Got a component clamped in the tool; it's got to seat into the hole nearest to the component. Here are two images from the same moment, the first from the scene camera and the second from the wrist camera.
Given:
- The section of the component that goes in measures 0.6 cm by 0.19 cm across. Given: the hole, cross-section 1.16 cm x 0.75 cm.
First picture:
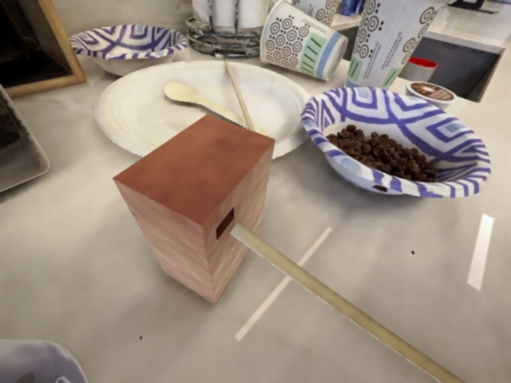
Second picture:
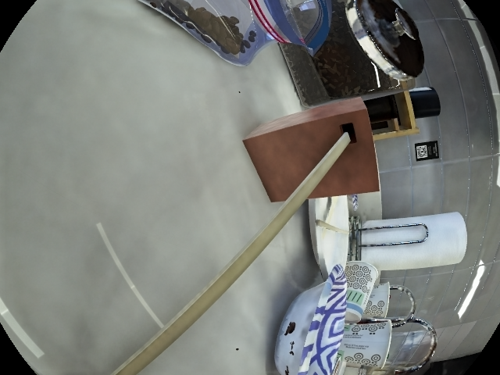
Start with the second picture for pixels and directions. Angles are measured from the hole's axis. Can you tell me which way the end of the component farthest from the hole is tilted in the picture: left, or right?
Left

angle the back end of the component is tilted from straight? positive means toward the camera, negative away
-8°
